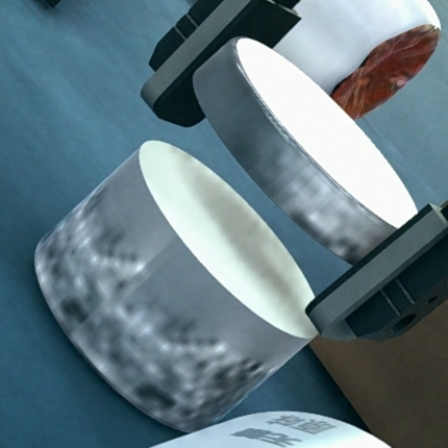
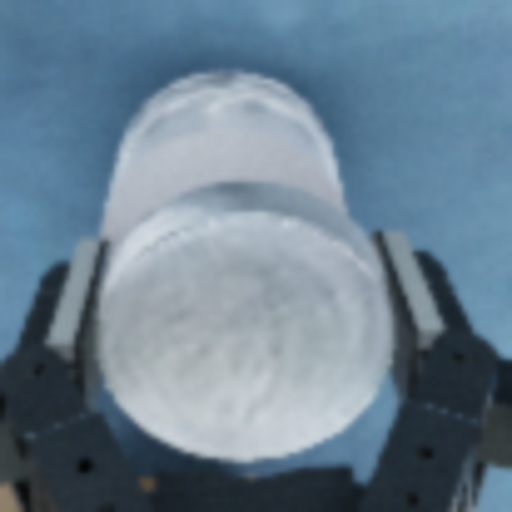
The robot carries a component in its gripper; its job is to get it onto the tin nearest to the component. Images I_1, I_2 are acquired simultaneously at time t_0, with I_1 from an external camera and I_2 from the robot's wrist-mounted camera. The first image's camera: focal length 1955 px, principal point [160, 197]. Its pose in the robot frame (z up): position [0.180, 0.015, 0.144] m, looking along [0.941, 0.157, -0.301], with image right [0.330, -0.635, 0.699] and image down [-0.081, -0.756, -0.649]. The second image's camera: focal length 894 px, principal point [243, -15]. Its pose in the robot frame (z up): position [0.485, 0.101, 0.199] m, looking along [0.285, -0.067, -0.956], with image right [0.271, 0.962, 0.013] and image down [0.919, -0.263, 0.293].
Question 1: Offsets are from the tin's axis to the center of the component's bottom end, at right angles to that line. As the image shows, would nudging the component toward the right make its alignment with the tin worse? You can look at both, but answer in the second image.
Yes

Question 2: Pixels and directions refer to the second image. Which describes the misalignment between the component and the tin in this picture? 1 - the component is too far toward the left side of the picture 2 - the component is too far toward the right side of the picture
2

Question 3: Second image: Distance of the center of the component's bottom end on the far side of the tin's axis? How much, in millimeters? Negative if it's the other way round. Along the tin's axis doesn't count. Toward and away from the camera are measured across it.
3.5

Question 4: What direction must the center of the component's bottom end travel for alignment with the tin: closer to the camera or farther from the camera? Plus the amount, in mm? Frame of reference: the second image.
Closer, 3.5 mm

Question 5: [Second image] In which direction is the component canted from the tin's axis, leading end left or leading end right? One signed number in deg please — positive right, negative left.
-1.0

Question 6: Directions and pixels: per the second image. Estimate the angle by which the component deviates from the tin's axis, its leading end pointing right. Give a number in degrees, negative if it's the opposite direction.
-1.0
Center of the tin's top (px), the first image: [231, 237]
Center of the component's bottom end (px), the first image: [289, 169]
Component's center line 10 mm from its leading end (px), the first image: [321, 139]
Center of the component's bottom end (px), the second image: [244, 305]
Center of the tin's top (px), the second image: [225, 241]
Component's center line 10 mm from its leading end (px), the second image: [245, 336]
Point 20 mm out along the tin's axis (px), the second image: [224, 294]
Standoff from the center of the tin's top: 19.3 mm
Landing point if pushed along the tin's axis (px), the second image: [243, 253]
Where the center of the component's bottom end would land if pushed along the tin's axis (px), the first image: [229, 225]

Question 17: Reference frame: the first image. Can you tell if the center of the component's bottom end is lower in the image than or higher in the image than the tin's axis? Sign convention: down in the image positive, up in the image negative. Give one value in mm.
-2.5

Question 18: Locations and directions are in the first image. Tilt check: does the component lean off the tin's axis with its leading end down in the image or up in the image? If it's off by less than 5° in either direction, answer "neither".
neither

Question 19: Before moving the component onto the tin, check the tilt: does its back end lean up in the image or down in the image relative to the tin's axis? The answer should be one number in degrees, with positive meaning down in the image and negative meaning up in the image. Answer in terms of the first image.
-0.9

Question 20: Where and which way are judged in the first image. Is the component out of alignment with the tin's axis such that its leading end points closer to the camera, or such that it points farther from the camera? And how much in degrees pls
Closer, 0.5°
